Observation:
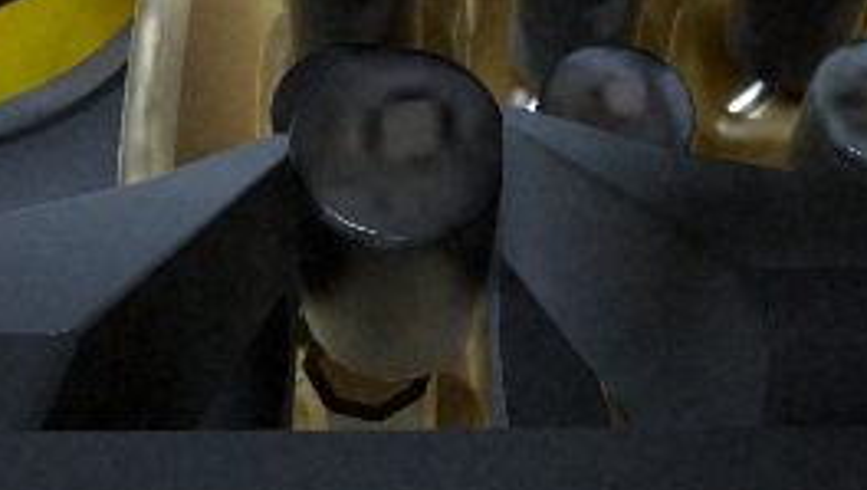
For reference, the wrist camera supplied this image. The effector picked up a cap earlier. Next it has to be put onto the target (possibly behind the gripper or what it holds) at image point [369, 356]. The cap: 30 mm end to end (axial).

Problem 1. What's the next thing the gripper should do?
Swing the cap's tail end 5° further from the camera, pivoting on its bottom. Shift the cap 2.4 mm to the left and 2.8 mm nearer to the camera. Then guide it straight on.
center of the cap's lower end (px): (394, 292)
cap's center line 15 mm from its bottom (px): (396, 222)
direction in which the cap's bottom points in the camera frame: [-0.06, 0.58, 0.81]
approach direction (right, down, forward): [-0.04, 0.65, 0.76]
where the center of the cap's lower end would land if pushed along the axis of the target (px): (394, 325)
